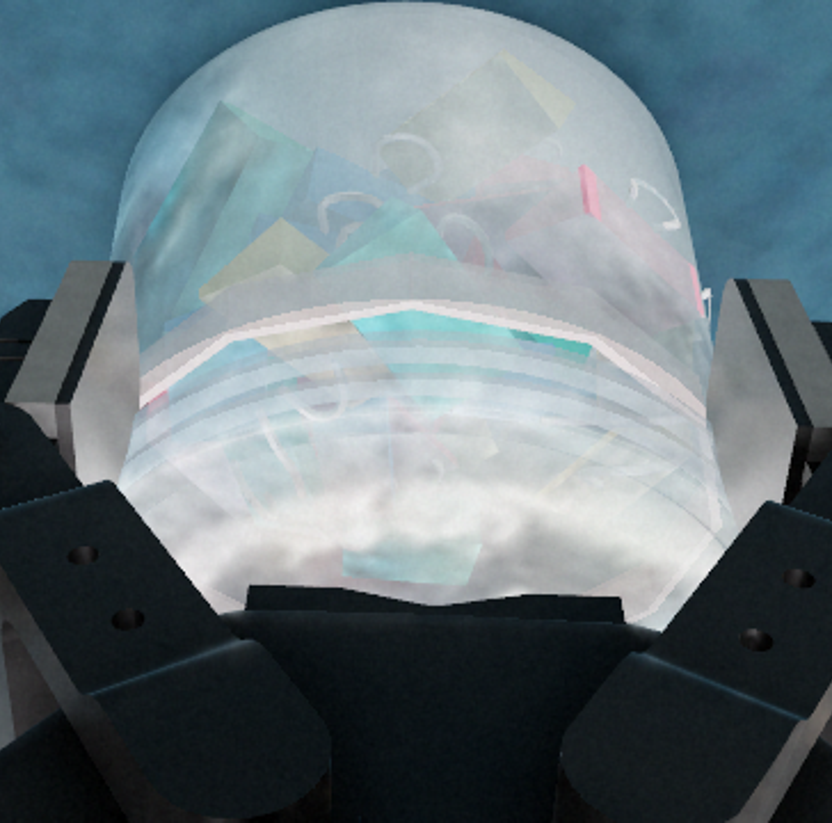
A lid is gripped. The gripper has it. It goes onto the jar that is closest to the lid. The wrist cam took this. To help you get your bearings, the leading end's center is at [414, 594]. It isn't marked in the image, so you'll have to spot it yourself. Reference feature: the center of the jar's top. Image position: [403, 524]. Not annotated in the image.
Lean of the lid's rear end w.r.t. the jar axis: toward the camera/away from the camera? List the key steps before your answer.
Leading end at [414, 594]
10 mm back along its center line: [414, 652]
If it were straight, that would be at [415, 655]
The difference has a component of 2.9 px toward the camera
At about 3.77 px/mm, that's 2.9 / 3.77 = 0.8 mm
Its rear end leans asin(0.8 / 10) = 5° that way, so its leading end points away from the camera
=> Toward
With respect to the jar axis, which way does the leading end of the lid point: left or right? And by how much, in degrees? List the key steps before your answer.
Leading end at [414, 594]
10 mm back along its center line: [414, 652]
If it were straight, that would be at [415, 655]
The difference has a component of 0.7 px left
At about 7.28 px/mm, that's 0.7 / 7.28 = 0.1 mm
Its rear end leans asin(0.1 / 10) = 1° that way, so its leading end points right
=> 1 deg right
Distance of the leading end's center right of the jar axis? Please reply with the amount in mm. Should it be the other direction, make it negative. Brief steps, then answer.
Leading end at [414, 594], jar at [403, 524]
Gap along the axis ≈ 12.5 mm
Pushed straight on, it lands at [412, 522]
Its miss has a component of 9.7 px right
Scale that way ≈ 6.77 px/mm
Offset = 9.7 / 6.77 = 1.4 mm
=> 1.4
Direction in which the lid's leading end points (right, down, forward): [0.03, -0.71, 0.70]
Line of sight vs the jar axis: 54 deg
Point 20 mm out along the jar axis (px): [404, 641]
